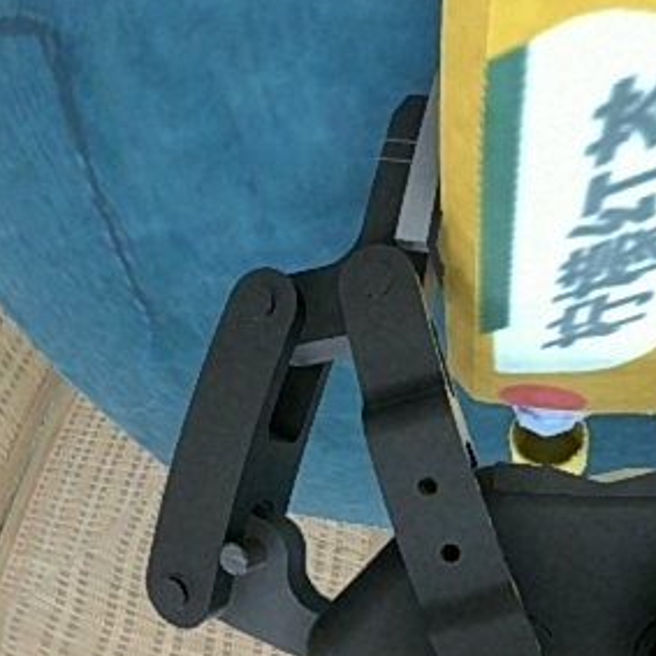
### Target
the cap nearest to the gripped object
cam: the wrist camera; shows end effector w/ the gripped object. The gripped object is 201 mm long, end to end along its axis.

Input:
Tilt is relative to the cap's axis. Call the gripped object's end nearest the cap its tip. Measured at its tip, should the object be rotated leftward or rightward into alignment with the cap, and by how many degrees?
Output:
Rightward, 8.4°
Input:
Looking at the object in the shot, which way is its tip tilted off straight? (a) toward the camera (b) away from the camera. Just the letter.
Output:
b
